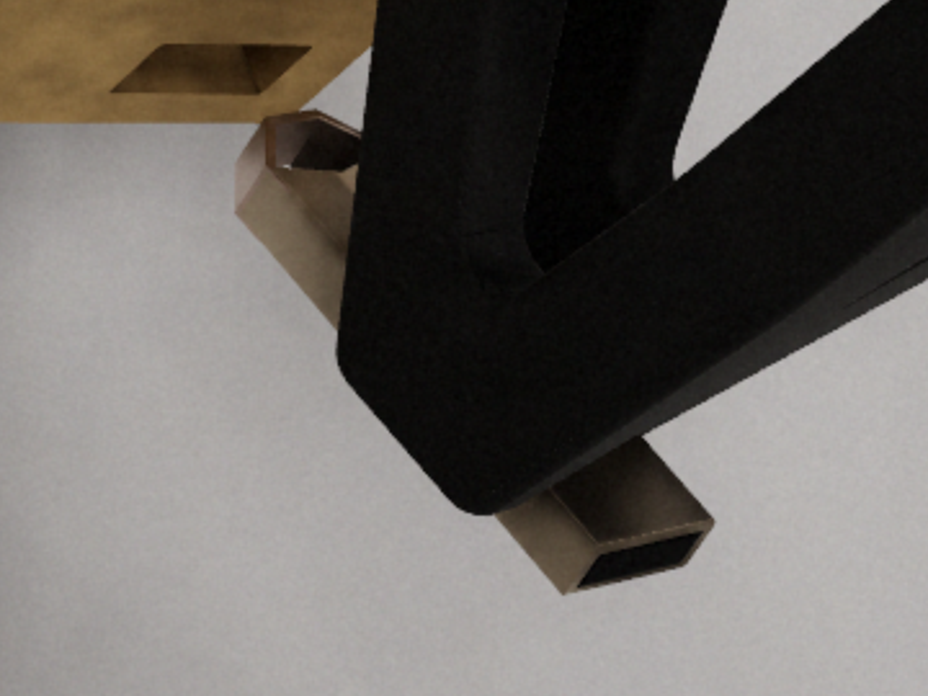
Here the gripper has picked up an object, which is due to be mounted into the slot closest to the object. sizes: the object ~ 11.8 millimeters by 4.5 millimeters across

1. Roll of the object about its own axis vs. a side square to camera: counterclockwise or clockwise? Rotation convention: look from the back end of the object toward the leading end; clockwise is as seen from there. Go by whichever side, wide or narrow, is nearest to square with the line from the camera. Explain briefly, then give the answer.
Across its leading end, its midline runs from (258, 161) to (291, 111)
Square to the camera, that would run from (248, 158) to (301, 113)
So it's rolled about 35° counterclockwise
=> Counterclockwise

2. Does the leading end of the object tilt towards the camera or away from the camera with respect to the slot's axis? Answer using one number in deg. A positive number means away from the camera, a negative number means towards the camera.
4

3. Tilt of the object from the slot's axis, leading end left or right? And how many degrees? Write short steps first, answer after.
Leading end at (274, 136)
30 mm back along its center line: (564, 472)
If it were straight, that would be at (450, 552)
The difference has a component of 135.9 px right
At about 16.3 px/mm, that's 135.9 / 16.3 = 8.3 mm
Its back end leans asin(8.3 / 30) = 16° that way, so its leading end points left
=> 16 degrees left

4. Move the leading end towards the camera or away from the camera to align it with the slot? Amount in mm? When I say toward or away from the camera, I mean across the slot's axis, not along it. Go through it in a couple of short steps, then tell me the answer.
Leading end at (274, 136), slot at (211, 69)
Gap along the axis ≈ 5.2 mm
Pushed straight in, it lands at (245, 66)
Its miss has a component of 10.7 px away from the camera
Scale that way ≈ 6.16 px/mm
Offset = 10.7 / 6.16 = 1.7 mm
=> 1.7 mm towards

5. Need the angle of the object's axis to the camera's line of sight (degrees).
65

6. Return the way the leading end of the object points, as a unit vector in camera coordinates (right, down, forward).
[-0.56, -0.67, 0.48]

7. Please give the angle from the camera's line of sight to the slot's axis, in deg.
67

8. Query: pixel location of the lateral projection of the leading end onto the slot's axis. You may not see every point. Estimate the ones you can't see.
(240, 139)
